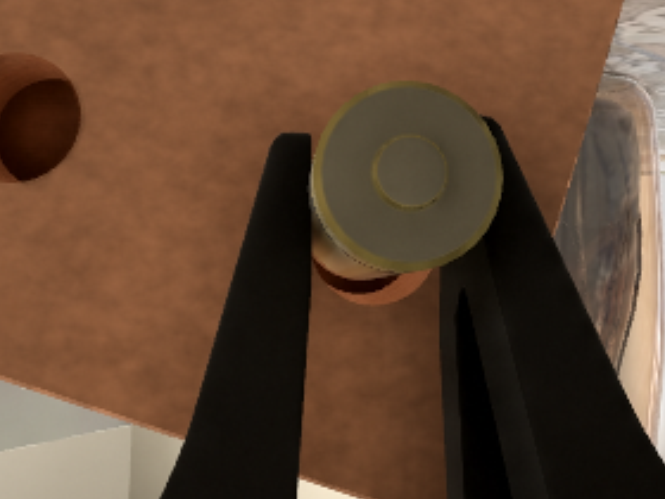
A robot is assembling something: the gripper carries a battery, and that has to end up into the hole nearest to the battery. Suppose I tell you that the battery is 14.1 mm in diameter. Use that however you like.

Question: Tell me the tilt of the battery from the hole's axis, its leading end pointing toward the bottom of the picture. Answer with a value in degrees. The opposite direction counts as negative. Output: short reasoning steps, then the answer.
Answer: Leading end at (359, 220)
50 mm back along its center line: (411, 170)
If it were straight, that would be at (417, 213)
The difference has a component of 42.7 px toward the top of the picture
At about 13.93 px/mm, that's 42.7 / 13.93 = 3.1 mm
Its back end leans asin(3.1 / 50) = 4° that way, so its leading end points toward the bottom of the picture
Answer: 4
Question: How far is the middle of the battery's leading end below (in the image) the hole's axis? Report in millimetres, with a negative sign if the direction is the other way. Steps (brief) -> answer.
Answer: Leading end at (359, 220), hole at (374, 239)
Gap along the axis ≈ 3.8 mm
Pushed straight in, it lands at (356, 220)
Its miss has a component of 18.6 px toward the top of the picture
Scale that way ≈ 8.14 px/mm
Offset = 18.6 / 8.14 = 2.3 mm
Answer: -2.3
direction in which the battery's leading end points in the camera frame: [-0.07, 0.20, 0.98]
